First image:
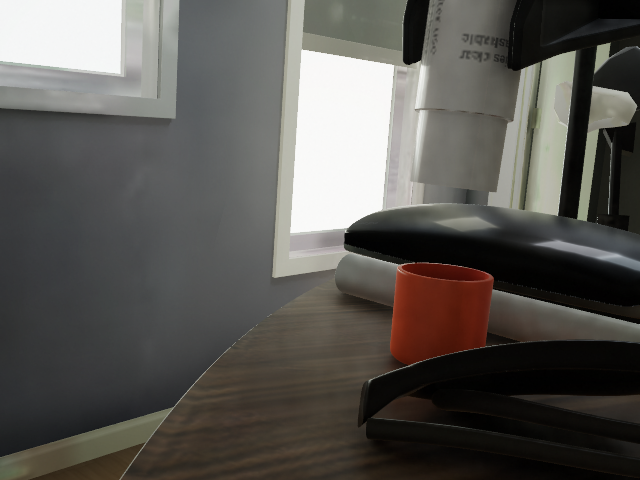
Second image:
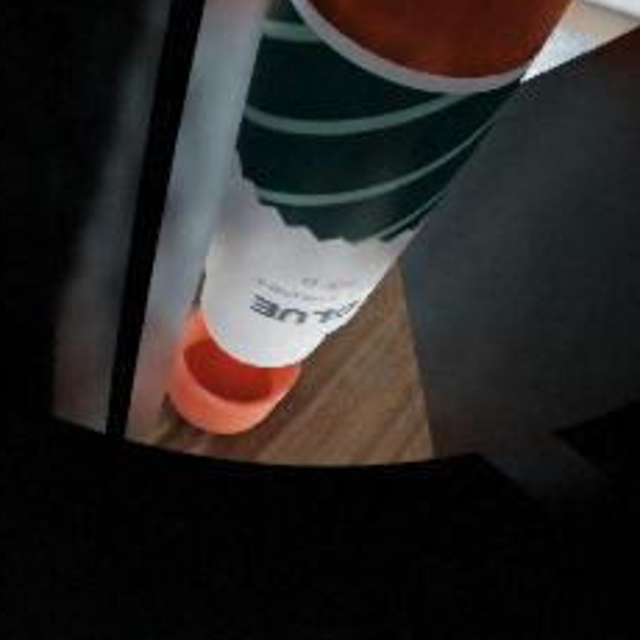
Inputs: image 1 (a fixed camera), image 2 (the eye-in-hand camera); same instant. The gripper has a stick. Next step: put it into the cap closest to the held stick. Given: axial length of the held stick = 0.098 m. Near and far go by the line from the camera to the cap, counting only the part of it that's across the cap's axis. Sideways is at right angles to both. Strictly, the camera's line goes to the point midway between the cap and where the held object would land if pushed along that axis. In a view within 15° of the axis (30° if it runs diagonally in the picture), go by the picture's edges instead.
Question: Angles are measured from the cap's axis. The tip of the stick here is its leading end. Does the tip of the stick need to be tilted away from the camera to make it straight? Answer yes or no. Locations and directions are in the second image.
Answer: no
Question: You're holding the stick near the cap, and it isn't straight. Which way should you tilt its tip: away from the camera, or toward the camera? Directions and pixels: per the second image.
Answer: toward
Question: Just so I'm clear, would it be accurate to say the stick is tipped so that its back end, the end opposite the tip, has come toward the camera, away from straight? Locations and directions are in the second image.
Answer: Yes
